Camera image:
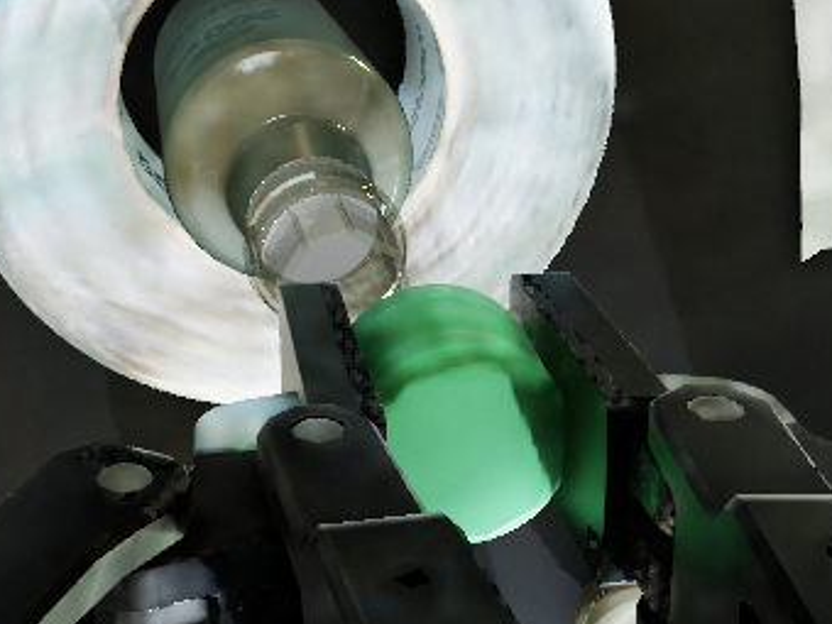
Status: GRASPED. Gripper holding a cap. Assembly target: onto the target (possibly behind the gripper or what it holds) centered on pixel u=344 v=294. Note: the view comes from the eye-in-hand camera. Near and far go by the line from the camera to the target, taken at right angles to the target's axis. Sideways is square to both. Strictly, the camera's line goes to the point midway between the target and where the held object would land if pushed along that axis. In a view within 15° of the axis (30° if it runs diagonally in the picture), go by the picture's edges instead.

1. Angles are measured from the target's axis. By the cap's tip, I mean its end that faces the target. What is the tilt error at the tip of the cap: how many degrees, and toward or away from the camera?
3° toward the camera
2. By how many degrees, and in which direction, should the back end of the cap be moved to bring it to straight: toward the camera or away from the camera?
3°, toward the camera
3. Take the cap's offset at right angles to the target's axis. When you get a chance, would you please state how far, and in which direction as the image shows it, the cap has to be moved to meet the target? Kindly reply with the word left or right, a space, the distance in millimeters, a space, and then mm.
left 6.0 mm
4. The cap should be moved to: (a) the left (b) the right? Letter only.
a
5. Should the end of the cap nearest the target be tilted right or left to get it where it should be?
left
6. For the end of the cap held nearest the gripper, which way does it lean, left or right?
left
